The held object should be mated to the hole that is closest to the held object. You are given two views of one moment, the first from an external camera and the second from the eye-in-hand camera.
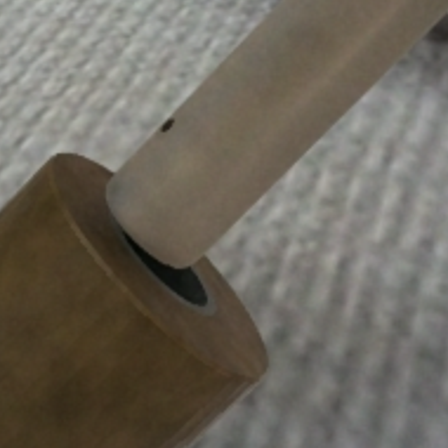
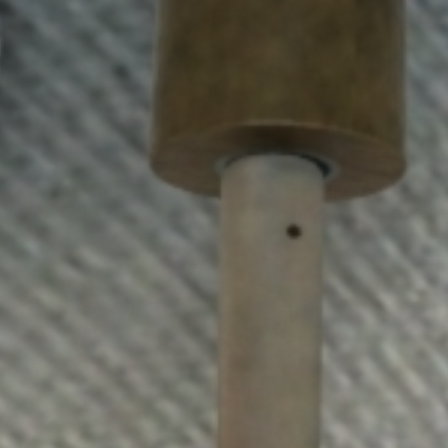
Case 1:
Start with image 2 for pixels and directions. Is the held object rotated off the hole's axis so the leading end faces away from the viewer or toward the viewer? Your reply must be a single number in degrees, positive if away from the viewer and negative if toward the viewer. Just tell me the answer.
0
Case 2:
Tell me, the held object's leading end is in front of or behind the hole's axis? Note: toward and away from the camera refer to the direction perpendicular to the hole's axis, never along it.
in front
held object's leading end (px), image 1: (140, 232)
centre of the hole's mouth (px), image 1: (162, 258)
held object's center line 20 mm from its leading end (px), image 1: (248, 122)
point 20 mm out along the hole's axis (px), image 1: (266, 157)
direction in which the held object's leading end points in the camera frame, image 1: [-0.69, 0.71, 0.15]
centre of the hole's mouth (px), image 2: (277, 169)
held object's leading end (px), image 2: (272, 165)
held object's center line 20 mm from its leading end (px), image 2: (271, 287)
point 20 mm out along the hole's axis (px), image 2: (274, 284)
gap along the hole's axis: 2.2 mm
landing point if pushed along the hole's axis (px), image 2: (273, 152)
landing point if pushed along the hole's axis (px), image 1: (129, 243)
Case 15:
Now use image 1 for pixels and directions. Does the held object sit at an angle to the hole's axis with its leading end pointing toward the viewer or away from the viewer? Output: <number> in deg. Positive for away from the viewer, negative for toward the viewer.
0
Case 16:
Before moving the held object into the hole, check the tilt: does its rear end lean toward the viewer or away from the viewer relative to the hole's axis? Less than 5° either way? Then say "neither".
neither
